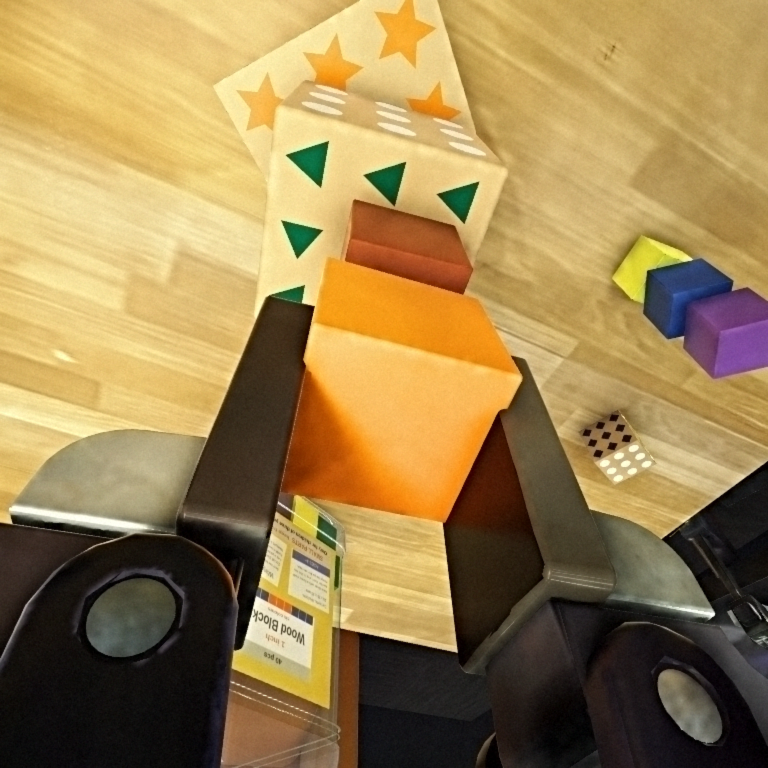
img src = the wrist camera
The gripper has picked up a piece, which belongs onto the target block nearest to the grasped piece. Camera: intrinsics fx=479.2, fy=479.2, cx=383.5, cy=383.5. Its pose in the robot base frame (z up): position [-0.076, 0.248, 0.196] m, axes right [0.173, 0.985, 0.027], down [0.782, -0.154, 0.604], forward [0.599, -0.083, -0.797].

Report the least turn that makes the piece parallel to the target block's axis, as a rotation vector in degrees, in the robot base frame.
[2, 6, 0]
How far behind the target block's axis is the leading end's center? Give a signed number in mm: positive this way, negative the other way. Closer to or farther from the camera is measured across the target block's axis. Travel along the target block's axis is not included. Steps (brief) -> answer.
Leading end at (382, 346), target block at (396, 307)
Gap along the axis ≈ 21.4 mm
Pushed straight on, it lands at (379, 290)
Its miss has a component of 18.7 px toward the viewer
Scale that way ≈ 4.33 px/mm
Offset = 18.7 / 4.33 = 4.3 mm
=> -4.3
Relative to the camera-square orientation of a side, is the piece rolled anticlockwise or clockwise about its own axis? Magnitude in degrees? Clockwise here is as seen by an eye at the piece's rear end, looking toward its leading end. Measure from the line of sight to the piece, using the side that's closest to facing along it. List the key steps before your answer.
Across its leading end, its midline runs from (308, 328) to (451, 364)
Square to the camera, that would run from (308, 353) to (456, 340)
So it's rolled about 21° clockwise
=> Clockwise, 21 deg
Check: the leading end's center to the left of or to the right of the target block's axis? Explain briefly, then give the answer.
Leading end at (382, 346), target block at (396, 307)
Gap along the axis ≈ 21.4 mm
Pushed straight on, it lands at (379, 290)
Its miss has a component of 15.4 px to the left
Scale that way ≈ 4.8 px/mm
Offset = 15.4 / 4.8 = 3.2 mm
=> Left
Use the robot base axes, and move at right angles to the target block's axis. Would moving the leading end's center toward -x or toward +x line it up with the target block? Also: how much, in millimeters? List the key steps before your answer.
Move to the right ≈ 3.2 mm, along [0.10, 0.99, 0.00]
Move away from the viewer ≈ 4.3 mm, along [0.99, -0.10, 0.00]
x: 3.2 × 0.1 + 4.3 × 0.99 = 4.6 mm
=> +x, 4.6 mm
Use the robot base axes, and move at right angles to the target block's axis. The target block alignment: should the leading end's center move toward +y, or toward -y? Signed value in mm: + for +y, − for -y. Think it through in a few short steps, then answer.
Move to the right ≈ 3.2 mm, along [0.10, 0.99, 0.00]
Move away from the viewer ≈ 4.3 mm, along [0.99, -0.10, 0.00]
y: 3.2 × 0.99 + 4.3 × -0.1 = 2.7 mm
=> +2.7
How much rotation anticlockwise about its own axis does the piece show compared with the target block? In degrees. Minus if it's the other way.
-2
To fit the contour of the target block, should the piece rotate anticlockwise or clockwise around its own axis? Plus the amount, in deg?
Anticlockwise, 2 deg
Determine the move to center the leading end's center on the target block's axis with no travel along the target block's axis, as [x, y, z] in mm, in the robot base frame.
[4.6, 2.8, 0.0]
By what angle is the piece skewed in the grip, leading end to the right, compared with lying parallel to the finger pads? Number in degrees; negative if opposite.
0
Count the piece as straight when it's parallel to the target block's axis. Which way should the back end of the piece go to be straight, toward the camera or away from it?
Away from the camera, by 6°.
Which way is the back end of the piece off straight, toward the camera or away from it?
Toward the camera, by 6°.
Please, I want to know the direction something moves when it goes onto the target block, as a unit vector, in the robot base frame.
[0.00, 0.00, -1.00]
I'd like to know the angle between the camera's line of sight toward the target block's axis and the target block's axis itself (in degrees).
28 deg
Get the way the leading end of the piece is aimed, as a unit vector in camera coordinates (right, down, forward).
[-0.04, -0.52, 0.85]
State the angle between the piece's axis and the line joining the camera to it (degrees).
27 deg
